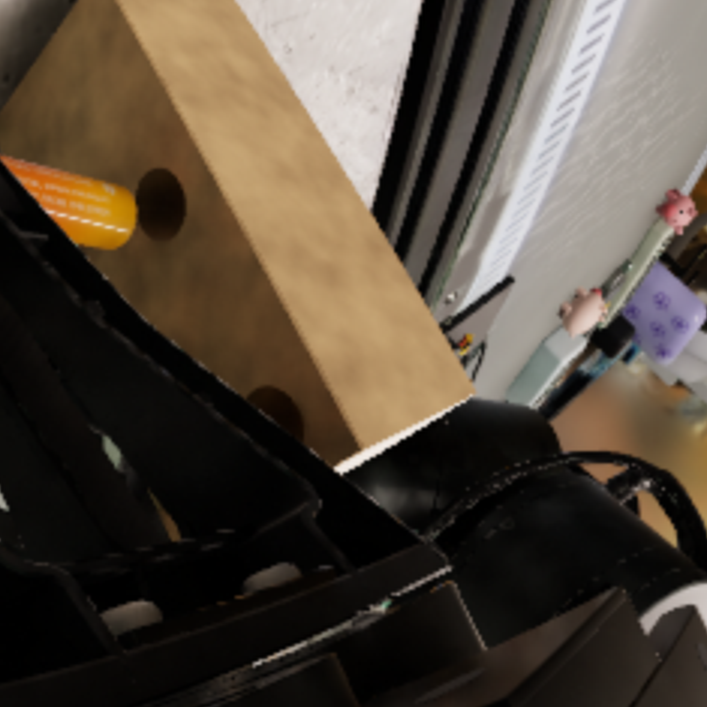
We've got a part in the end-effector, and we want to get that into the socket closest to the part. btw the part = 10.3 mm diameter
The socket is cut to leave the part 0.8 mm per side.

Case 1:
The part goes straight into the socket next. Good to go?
No. Tilt the part's back end 12.4° down in the image and 2.3° farther from the camera, pivoting on its leading end. Move the part 1.6 mm up in the image and 3.6 mm closer to the camera. Then push it straight in.

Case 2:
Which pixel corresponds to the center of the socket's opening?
[159, 204]

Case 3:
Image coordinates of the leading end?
[117, 218]

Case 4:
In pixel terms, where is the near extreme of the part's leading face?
[139, 217]

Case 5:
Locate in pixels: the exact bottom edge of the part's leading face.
[114, 250]

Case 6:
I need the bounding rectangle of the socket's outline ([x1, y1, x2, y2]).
[135, 167, 185, 242]

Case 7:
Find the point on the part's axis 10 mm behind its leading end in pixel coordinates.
[68, 207]

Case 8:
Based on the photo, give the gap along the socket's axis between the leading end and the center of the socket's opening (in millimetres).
6.0

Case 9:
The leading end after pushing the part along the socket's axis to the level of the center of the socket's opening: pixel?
[145, 216]

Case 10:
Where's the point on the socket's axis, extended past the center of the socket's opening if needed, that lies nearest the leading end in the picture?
[131, 206]

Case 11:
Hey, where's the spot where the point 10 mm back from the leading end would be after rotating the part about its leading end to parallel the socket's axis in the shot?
[66, 222]
